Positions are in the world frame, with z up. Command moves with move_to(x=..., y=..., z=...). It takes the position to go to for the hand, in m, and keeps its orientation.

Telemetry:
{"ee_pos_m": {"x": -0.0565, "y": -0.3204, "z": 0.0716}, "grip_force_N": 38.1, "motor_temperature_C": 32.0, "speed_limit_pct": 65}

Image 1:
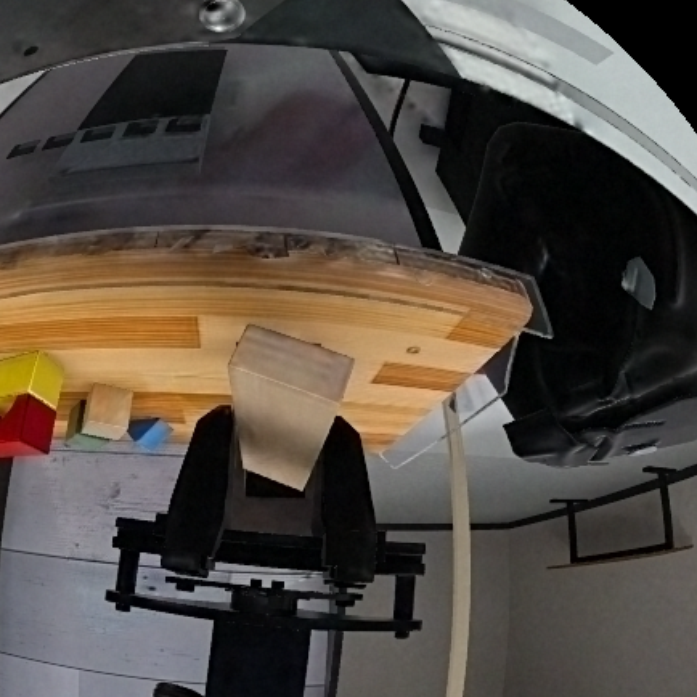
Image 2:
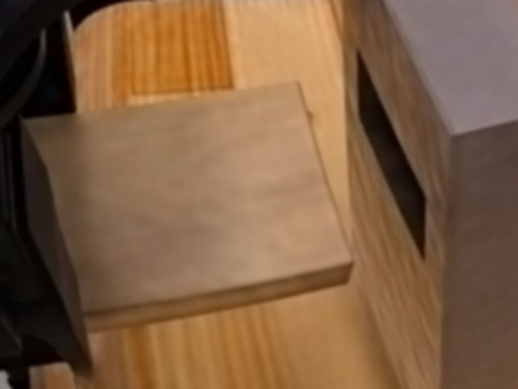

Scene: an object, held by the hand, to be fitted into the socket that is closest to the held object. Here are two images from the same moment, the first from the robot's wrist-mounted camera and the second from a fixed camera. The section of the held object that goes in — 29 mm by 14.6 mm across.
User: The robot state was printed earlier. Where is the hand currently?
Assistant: {"x": -0.0565, "y": -0.3204, "z": 0.0716}

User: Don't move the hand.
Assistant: move_to(x=-0.0565, y=-0.3204, z=0.0716)

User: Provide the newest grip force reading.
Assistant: 38.1 N
